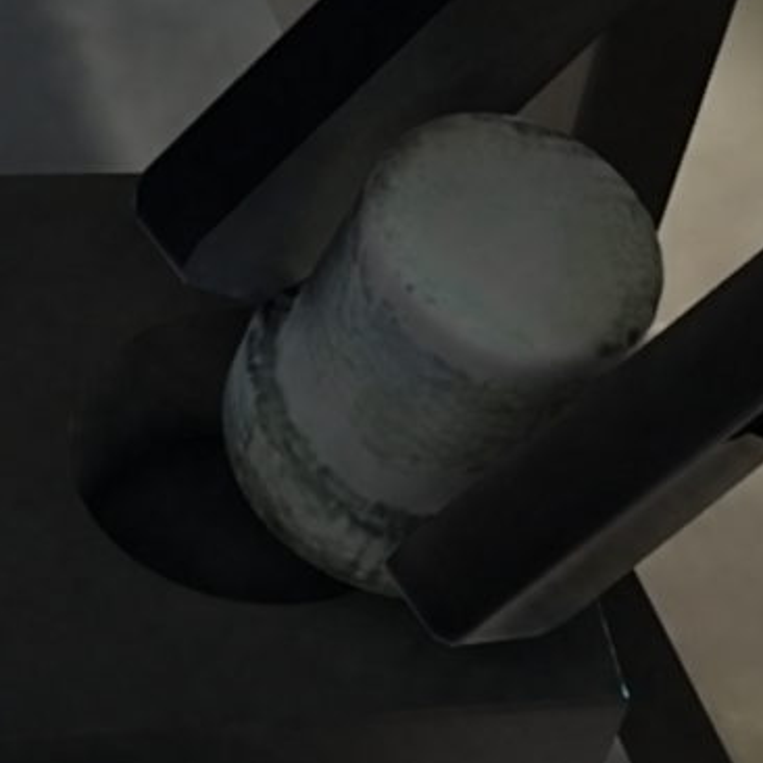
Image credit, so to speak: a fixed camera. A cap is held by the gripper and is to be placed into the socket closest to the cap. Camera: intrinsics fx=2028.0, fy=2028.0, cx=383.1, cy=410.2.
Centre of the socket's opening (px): (263, 446)
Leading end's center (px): (396, 440)
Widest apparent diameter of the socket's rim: 387 px
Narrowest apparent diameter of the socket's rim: 293 px
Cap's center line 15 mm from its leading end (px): (467, 321)
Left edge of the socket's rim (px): (72, 409)
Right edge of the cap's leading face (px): (563, 491)
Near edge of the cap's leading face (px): (365, 593)
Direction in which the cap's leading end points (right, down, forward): [-0.30, 0.52, 0.80]
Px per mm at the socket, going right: 13.8
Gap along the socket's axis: 5 mm
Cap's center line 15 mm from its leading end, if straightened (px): (430, 290)
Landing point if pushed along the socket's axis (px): (385, 486)
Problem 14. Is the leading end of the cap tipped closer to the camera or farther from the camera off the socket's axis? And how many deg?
7 deg farther
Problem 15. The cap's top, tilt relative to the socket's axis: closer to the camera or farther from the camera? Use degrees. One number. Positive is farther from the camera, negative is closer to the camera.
-7
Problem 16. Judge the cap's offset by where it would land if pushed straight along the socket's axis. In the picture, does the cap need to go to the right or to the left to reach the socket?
It needs to go to the left.
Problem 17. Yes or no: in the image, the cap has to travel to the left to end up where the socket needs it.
Yes
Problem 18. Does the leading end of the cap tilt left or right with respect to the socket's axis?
Left
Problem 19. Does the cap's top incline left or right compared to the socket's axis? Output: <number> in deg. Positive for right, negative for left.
+10
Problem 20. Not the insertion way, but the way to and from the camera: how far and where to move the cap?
1 mm farther from the camera
